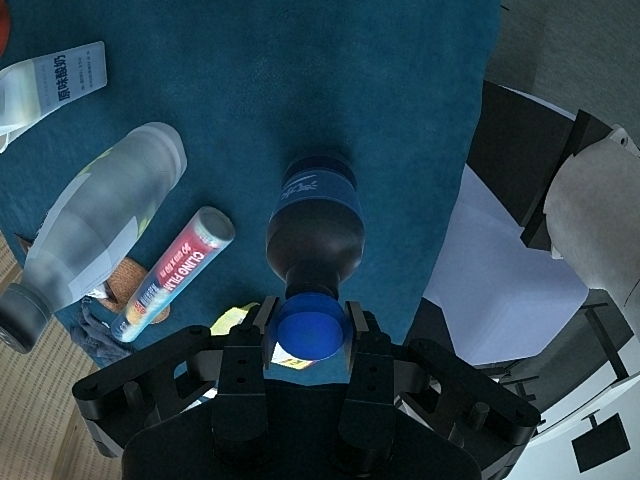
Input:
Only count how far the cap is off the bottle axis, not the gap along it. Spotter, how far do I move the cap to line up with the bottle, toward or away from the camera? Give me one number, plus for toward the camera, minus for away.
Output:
+7 mm

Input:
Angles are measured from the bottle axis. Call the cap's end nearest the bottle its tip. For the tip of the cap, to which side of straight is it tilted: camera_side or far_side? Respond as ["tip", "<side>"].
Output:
["tip", "far_side"]

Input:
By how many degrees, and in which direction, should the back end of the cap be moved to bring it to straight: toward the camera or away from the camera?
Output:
22°, away from the camera

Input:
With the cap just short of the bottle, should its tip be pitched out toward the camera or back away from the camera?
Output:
Out toward the camera
